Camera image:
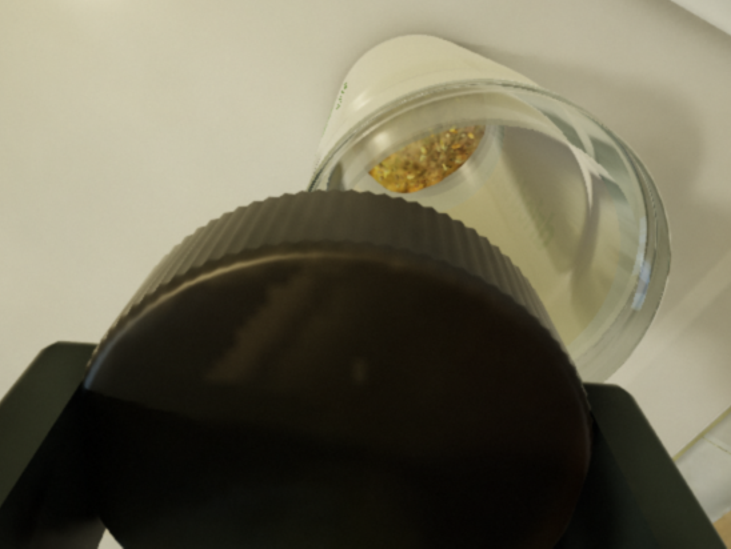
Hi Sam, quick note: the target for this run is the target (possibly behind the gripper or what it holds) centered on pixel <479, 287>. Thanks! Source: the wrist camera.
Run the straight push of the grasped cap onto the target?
No. Move the grasped cap 18 mm right and 9 mm to the near side. Then slide it straight on.
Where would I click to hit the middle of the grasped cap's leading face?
(339, 390)
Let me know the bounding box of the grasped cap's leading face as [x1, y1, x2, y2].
[123, 187, 556, 537]
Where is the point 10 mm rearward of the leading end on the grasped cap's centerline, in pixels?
(334, 455)
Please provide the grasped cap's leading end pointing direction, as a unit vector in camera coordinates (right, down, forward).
[0.01, -0.40, 0.92]
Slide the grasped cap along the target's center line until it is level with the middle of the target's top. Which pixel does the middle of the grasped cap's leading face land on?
(341, 366)
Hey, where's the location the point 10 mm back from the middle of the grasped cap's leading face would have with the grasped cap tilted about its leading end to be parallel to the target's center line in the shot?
(334, 454)
